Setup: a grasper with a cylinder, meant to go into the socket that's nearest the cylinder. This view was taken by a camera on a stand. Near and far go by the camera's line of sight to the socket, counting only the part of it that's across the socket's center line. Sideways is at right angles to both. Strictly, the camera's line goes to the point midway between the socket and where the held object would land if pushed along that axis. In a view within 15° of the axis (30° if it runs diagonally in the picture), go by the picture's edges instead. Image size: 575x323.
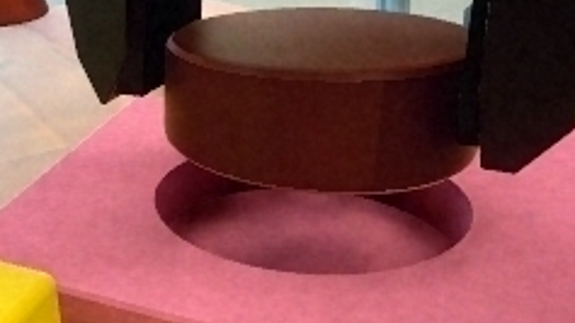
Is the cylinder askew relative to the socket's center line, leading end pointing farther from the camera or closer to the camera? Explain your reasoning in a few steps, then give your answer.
If it were straight, the cylinder would be seen about 67° from end-on
It's seen about 69° from end-on
Its rear end leans 69 - 67 = 2° farther from the camera, so its leading end points closer to the camera
Answer: closer
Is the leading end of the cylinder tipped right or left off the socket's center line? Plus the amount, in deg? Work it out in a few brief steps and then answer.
Leading end at (306, 139)
10 mm back along its center line: (311, 76)
If it were straight, that would be at (307, 77)
The difference has a component of 4.6 px right
At about 7.51 px/mm, that's 4.6 / 7.51 = 0.6 mm
Its rear end leans asin(0.6 / 10) = 3° that way, so its leading end points left
Answer: 3 degrees left
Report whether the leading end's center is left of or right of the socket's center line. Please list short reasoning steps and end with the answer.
Leading end at (306, 139), socket at (299, 195)
Gap along the axis ≈ 8.8 mm
Pushed straight in, it lands at (306, 191)
Its miss has a component of 6.8 px right
Scale that way ≈ 7.08 px/mm
Offset = 6.8 / 7.08 = 1.0 mm
Answer: right
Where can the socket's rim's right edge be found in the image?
(470, 203)
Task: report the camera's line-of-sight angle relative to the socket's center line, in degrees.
63
